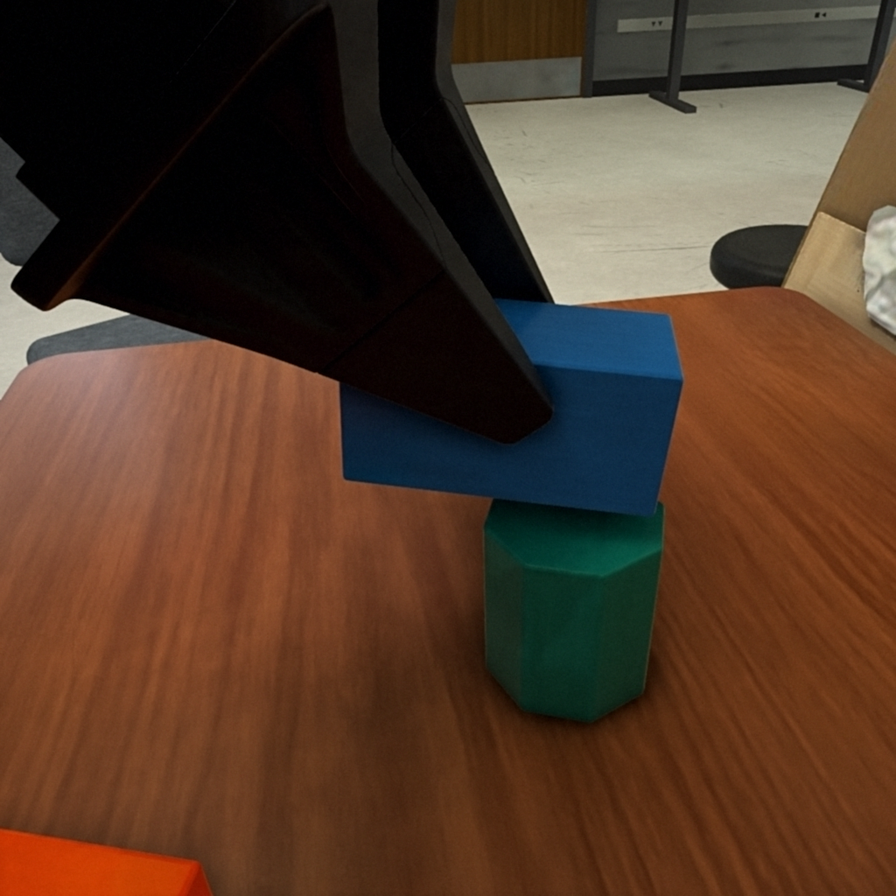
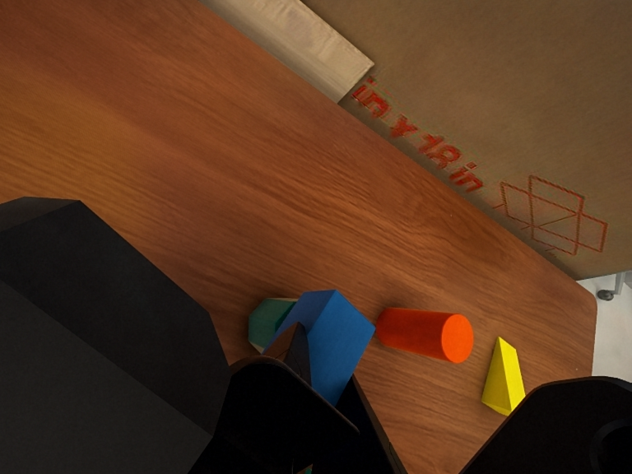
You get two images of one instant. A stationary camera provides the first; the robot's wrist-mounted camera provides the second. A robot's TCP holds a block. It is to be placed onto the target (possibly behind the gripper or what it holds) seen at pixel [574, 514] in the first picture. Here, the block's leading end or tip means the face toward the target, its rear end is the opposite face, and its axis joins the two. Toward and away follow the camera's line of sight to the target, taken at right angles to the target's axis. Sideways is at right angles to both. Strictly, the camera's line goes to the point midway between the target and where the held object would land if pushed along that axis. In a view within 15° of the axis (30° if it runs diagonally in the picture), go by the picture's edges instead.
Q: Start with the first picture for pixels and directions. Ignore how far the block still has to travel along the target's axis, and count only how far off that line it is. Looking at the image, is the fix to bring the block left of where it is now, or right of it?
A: The fix is to bring it right.
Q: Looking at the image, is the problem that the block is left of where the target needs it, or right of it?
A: It's left of it.
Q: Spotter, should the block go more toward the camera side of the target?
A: Yes
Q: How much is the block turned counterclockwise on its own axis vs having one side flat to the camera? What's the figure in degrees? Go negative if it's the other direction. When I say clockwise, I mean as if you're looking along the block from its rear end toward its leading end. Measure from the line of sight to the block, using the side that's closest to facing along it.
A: -2.8
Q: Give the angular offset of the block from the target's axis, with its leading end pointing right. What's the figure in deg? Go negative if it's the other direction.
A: -4.3
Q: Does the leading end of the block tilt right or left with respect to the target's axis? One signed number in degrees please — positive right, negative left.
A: -4.3
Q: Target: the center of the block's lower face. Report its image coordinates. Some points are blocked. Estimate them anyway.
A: (501, 460)
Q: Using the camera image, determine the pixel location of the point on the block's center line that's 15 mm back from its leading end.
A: (507, 395)
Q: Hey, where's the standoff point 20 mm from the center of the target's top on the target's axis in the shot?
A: (579, 429)
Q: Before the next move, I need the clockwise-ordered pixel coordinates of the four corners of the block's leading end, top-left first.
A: (375, 411), (646, 440), (654, 519), (341, 481)
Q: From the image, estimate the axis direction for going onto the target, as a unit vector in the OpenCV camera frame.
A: [0.04, 0.85, 0.53]
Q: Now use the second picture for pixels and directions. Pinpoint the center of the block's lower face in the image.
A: (290, 359)
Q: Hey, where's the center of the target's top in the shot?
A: (306, 335)
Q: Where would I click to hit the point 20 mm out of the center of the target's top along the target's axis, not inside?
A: (325, 341)
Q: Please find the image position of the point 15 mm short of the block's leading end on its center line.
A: (305, 363)
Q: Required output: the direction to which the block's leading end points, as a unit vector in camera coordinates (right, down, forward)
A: [-0.52, 0.17, 0.83]
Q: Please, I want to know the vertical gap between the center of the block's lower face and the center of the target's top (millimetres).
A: 9
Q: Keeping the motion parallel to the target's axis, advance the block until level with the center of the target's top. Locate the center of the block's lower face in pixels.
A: (282, 355)
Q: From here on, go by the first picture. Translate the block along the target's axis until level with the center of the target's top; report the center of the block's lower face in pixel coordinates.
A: (502, 496)
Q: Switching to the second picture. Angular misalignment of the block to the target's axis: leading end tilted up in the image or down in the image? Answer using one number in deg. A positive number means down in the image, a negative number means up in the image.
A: 4.3
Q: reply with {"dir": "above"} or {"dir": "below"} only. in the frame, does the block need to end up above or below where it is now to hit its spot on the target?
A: {"dir": "above"}
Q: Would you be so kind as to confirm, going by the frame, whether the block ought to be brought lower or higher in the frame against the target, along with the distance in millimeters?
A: Higher, 13 mm
